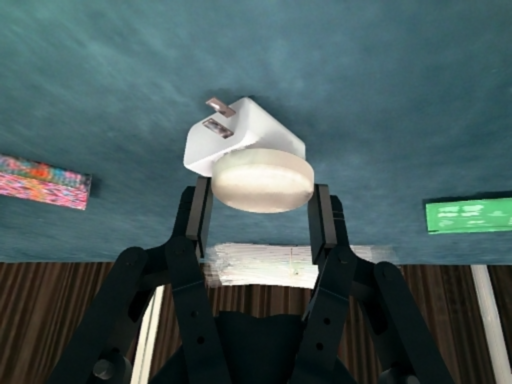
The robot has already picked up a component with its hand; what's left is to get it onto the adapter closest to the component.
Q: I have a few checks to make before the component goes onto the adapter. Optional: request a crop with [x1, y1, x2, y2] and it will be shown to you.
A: [90, 20, 390, 320]
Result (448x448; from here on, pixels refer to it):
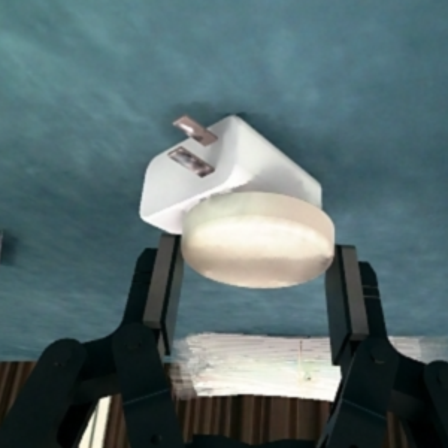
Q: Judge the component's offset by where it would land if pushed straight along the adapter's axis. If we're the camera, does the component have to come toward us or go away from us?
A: away from us
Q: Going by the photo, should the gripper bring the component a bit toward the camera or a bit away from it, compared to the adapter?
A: A bit away from the camera, 6.1 mm.
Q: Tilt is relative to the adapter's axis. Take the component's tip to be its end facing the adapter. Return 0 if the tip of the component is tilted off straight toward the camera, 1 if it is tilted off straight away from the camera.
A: 1
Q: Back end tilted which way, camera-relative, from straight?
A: Toward the camera.
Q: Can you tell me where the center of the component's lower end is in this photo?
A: (258, 232)
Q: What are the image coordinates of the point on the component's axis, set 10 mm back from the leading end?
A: (256, 256)
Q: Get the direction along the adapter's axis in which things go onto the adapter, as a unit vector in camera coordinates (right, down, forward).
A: [0.05, -0.92, 0.39]
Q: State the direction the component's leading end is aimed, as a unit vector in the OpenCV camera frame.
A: [0.05, -0.90, 0.42]
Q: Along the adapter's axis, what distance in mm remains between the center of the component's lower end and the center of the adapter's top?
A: 2.1 mm
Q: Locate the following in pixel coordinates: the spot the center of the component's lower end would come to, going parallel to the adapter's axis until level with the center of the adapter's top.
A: (258, 227)
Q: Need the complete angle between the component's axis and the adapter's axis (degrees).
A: 2.3
